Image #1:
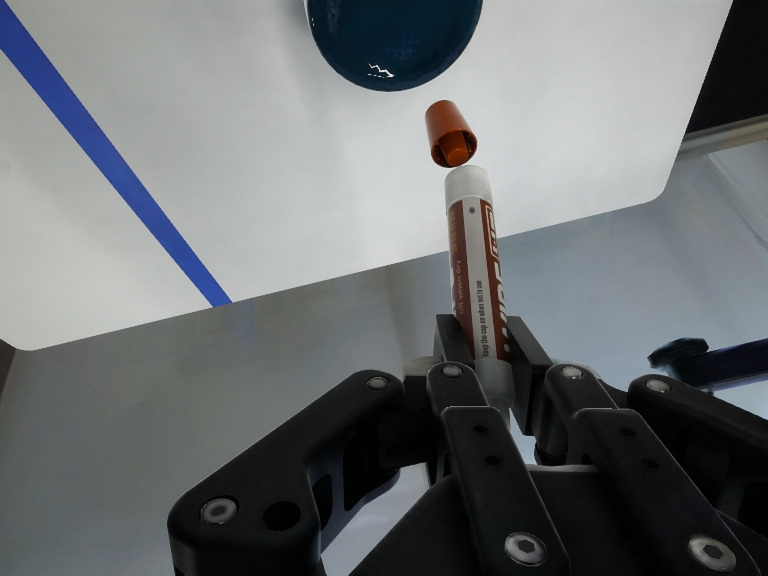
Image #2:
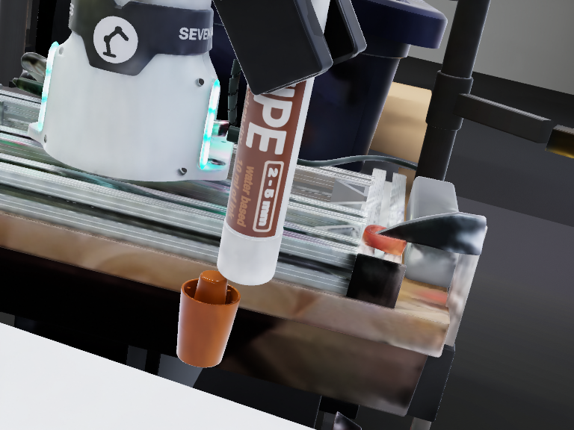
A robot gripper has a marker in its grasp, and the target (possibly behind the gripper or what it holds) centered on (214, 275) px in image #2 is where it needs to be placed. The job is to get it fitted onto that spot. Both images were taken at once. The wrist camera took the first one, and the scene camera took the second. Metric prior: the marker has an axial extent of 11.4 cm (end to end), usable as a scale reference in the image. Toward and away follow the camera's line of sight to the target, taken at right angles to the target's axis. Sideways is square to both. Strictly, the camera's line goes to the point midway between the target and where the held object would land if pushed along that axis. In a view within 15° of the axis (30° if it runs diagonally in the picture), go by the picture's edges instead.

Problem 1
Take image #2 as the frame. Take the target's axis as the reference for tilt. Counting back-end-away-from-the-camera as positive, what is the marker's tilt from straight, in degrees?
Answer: -11 degrees
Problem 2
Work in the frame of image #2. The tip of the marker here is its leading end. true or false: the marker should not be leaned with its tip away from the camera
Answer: true
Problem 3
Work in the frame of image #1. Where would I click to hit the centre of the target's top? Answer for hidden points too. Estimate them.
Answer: (457, 158)
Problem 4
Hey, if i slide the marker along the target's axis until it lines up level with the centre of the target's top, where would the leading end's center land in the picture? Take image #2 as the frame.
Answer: (243, 281)
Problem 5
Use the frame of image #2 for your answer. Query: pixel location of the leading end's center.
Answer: (245, 268)
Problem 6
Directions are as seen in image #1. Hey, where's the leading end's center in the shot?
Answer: (466, 181)
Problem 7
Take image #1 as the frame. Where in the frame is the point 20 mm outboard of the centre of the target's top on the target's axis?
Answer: (471, 192)
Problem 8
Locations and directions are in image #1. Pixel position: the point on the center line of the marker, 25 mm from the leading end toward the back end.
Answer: (471, 230)
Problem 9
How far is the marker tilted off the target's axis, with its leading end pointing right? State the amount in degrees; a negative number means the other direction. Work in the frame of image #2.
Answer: 1
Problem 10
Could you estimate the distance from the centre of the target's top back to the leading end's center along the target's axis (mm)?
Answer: 4.4
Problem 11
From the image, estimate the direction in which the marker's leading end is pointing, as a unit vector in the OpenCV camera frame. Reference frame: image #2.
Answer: [-0.18, 0.85, 0.50]
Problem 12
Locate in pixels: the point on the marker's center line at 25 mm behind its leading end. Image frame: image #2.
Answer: (258, 198)
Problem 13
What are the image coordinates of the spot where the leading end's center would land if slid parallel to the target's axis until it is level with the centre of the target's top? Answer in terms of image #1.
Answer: (464, 174)
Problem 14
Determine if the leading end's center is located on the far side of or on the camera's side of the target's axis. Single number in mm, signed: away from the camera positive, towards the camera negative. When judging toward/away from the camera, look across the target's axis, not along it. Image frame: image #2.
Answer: -0.4
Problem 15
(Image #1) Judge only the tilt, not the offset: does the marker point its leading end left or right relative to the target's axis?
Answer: right
